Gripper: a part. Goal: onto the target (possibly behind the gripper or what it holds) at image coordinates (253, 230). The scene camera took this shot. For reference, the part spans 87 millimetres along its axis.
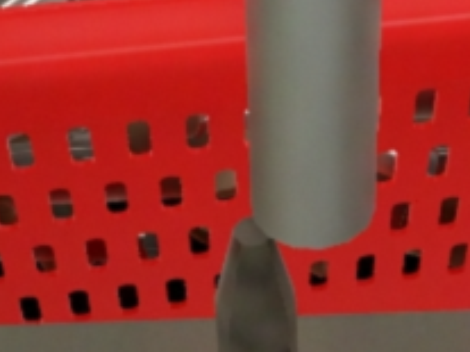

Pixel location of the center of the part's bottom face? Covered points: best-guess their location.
(313, 205)
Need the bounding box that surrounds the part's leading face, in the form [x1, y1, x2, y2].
[251, 164, 374, 249]
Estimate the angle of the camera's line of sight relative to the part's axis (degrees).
47°
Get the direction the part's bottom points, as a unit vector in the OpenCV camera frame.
[-0.03, 0.79, 0.62]
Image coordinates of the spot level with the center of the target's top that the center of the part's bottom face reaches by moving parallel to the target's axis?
(313, 267)
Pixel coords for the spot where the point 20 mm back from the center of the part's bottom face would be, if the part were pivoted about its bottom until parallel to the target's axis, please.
(312, 62)
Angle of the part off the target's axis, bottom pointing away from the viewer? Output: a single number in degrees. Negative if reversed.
-8
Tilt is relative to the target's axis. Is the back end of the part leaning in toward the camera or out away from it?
away
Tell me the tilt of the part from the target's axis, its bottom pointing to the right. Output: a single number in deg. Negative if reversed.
0
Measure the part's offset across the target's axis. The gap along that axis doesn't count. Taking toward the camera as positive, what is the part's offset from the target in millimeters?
4.9 mm
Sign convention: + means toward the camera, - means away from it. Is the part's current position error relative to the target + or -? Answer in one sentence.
The error is +.
